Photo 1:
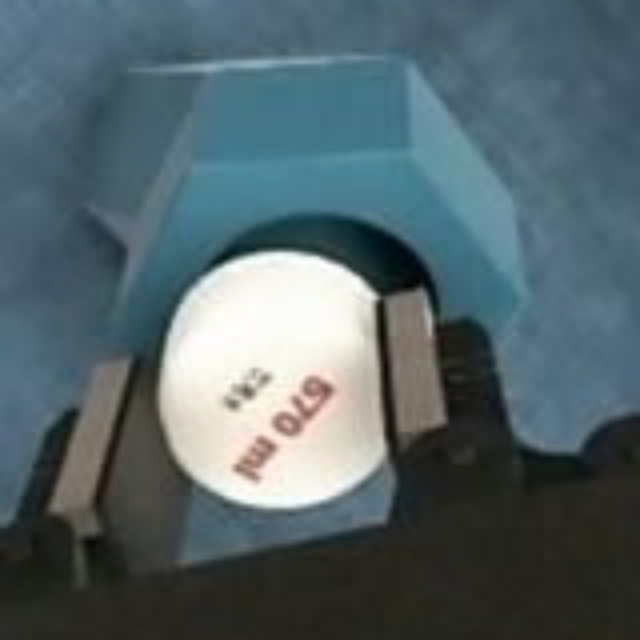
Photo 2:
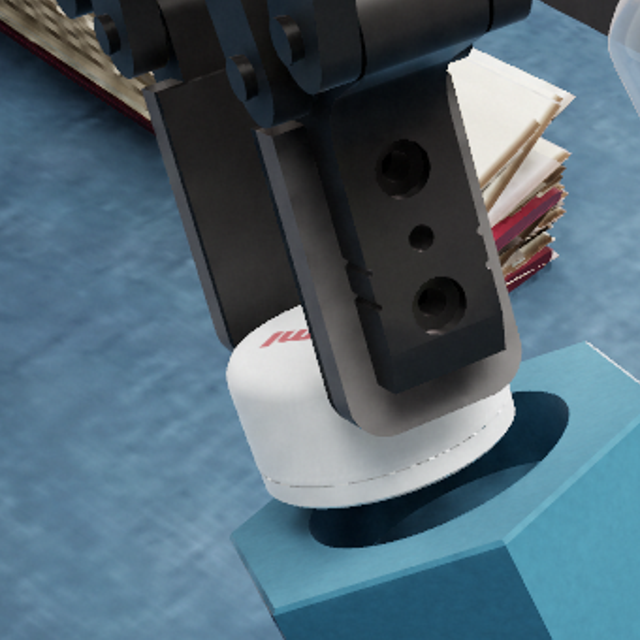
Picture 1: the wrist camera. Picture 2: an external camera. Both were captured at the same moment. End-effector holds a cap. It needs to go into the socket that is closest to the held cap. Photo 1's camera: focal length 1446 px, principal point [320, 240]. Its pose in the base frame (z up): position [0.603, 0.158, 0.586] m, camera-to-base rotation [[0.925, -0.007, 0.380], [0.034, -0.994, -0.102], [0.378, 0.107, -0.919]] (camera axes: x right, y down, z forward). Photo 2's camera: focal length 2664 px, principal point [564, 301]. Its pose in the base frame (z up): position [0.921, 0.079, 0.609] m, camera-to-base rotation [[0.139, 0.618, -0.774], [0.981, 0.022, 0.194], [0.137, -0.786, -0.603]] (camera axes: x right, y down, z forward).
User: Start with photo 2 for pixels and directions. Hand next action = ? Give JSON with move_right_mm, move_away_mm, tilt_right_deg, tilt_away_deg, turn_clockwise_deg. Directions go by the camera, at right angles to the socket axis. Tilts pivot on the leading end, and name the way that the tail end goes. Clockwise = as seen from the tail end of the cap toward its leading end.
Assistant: {"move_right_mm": 4.2, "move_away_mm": -5.0, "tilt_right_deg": -8, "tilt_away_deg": 1, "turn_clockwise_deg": 0}
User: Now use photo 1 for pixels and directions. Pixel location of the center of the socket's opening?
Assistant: [317, 314]
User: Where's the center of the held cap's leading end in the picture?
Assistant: [282, 350]
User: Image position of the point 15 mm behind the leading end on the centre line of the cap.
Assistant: [278, 408]
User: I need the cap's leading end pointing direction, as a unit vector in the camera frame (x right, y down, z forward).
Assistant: [0.01, -0.45, 0.89]
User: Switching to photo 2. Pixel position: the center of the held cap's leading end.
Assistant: [390, 449]
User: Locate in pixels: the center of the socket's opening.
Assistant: [438, 467]
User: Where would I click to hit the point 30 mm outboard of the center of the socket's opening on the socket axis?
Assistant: [330, 253]
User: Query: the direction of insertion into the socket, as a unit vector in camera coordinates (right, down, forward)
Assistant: [0.40, 0.86, 0.32]
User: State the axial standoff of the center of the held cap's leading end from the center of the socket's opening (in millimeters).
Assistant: 3.0 mm
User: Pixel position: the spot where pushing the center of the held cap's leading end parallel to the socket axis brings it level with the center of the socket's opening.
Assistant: [400, 470]
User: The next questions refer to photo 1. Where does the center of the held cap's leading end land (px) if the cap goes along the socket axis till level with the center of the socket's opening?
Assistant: [283, 337]
